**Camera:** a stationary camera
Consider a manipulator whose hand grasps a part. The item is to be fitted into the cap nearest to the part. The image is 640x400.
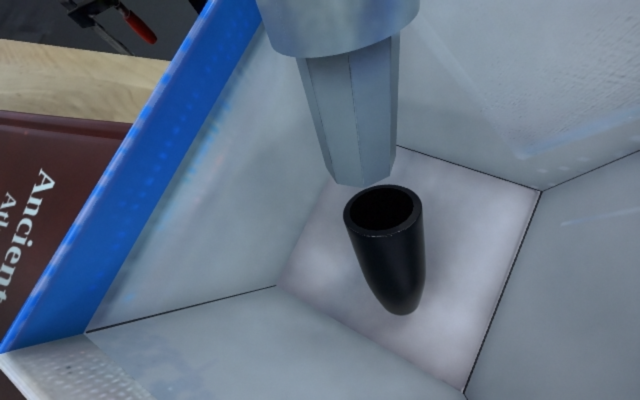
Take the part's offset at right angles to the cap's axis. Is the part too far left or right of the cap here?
left

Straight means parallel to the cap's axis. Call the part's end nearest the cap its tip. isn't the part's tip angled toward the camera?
no

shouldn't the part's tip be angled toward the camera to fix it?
yes

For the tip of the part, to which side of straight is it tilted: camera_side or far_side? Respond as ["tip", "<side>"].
["tip", "far_side"]

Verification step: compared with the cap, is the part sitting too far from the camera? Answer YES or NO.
NO

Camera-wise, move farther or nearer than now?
Farther

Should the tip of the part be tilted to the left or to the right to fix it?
The tip should be tilted to the right.

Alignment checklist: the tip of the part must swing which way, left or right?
right

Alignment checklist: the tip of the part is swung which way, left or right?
left
